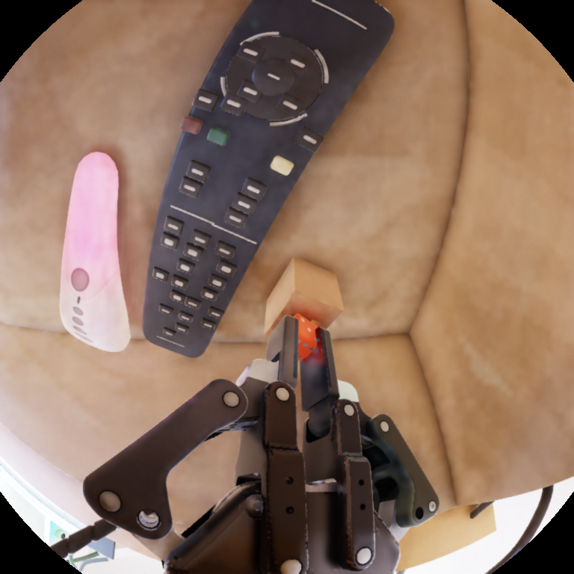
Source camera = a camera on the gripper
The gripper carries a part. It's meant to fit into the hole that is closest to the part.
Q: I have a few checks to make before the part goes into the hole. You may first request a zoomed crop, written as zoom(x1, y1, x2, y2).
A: zoom(240, 280, 340, 380)
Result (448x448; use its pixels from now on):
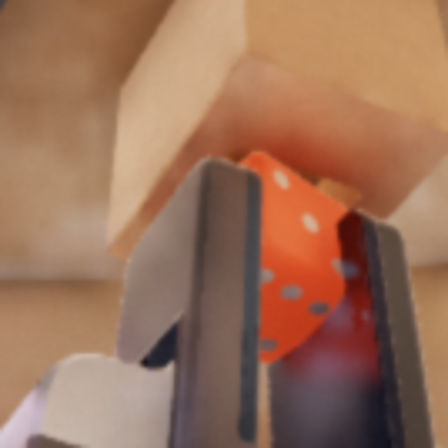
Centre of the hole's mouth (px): (263, 214)

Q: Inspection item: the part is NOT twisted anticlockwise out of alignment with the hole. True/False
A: True

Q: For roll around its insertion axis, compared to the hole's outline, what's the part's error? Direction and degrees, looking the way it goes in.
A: Clockwise 14°
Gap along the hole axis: 1.2 mm
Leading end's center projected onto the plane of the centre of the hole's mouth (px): (260, 203)
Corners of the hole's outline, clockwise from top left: (232, 146), (365, 192), (291, 273), (165, 235)

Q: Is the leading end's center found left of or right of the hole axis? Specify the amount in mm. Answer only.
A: 0.3 mm left

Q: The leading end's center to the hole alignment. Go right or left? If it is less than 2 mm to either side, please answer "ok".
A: ok
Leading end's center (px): (261, 211)
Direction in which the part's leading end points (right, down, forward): [0.01, -0.58, 0.82]

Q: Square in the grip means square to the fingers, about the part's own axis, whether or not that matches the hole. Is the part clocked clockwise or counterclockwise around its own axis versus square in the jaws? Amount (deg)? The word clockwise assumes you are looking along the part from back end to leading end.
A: 13° clockwise
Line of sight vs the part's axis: 45°
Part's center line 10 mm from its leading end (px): (263, 275)

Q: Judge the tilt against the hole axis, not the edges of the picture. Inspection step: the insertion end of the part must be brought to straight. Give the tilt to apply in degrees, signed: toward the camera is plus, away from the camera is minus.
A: 5°

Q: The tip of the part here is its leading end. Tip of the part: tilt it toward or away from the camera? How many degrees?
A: Toward, 5°

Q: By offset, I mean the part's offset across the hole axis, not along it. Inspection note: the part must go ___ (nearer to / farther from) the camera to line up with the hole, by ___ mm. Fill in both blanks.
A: Farther from, 2.0 mm

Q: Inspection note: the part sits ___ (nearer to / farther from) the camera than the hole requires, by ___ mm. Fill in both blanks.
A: Nearer to, 2.0 mm
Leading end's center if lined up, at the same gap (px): (264, 222)
